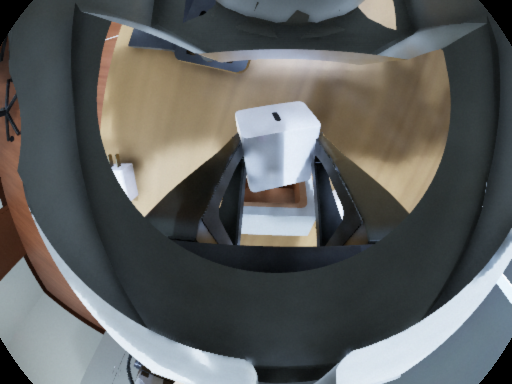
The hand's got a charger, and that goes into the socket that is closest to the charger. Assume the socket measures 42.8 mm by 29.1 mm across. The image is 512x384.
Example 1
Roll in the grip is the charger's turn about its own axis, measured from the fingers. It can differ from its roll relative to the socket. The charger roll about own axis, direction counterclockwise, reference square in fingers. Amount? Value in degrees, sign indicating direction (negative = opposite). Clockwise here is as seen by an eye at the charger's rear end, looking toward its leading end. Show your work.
Across its leading end, its midline runs from [266, 188] to [285, 184]
Square in the fingers, that would run from [266, 186] to [286, 186]
So it's rolled about 17° counterclockwise
So: 17
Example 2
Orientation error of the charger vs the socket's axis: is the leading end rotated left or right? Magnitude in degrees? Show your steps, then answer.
Leading end at [276, 186]
50 mm back along its center line: [276, 129]
If it were straight, that would be at [281, 129]
The difference has a component of 5.0 px left
At about 1.87 px/mm, that's 5.0 / 1.87 = 2.7 mm
Its rear end leans asin(2.7 / 50) = 3° that way, so its leading end points right
So: 3° right
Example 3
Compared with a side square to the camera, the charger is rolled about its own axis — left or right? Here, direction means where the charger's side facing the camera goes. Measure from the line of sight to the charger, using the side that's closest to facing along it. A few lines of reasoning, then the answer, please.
Across its leading end, its midline runs from [266, 188] to [285, 184]
Square to the camera, that would run from [266, 186] to [286, 186]
So it's rolled about 17° right
So: Right
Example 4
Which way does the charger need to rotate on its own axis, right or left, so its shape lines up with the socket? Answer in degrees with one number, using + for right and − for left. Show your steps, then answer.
Across its leading end, its midline runs from [266, 188] to [285, 184]
Matched to the socket, that would run from [266, 186] to [286, 186]
So it's rolled about 16° right
So: -16
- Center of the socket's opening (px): [270, 186]
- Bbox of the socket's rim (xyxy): [239, 170, 300, 203]
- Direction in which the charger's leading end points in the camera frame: [0.07, 0.58, 0.81]
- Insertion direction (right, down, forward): [0.02, 0.58, 0.82]
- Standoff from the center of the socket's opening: 3.3 mm
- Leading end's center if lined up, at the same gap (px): [270, 183]
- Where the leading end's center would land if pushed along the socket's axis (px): [275, 188]
